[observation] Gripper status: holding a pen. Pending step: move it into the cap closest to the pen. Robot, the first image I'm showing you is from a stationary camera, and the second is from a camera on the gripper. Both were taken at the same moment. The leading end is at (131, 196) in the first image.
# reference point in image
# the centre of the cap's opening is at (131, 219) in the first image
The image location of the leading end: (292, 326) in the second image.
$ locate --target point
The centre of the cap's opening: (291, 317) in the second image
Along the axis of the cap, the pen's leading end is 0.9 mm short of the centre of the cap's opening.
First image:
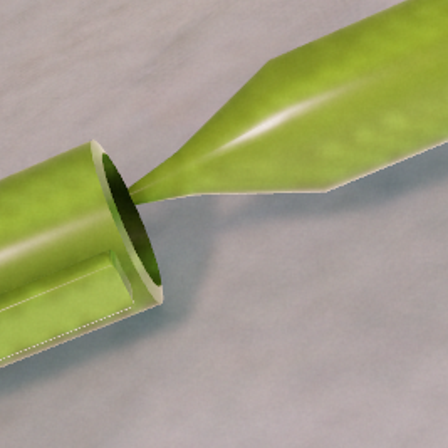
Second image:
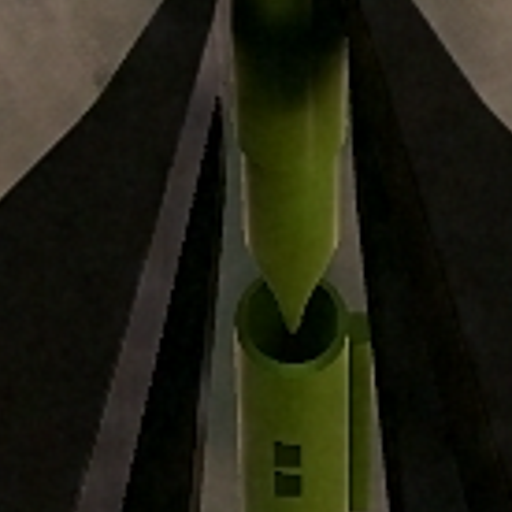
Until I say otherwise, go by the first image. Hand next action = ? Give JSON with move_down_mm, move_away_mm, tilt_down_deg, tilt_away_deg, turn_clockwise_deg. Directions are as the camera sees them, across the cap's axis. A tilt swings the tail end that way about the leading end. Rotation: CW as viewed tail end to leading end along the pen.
{"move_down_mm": 1.8, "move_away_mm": 1.0, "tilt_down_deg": 0, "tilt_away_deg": 0, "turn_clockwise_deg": 0}
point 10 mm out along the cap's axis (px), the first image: (240, 174)
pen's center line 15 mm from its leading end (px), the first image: (297, 125)
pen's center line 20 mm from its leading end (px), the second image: (290, 200)
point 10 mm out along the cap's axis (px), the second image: (290, 256)
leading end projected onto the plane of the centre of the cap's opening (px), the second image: (292, 332)
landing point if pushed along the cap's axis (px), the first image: (121, 200)
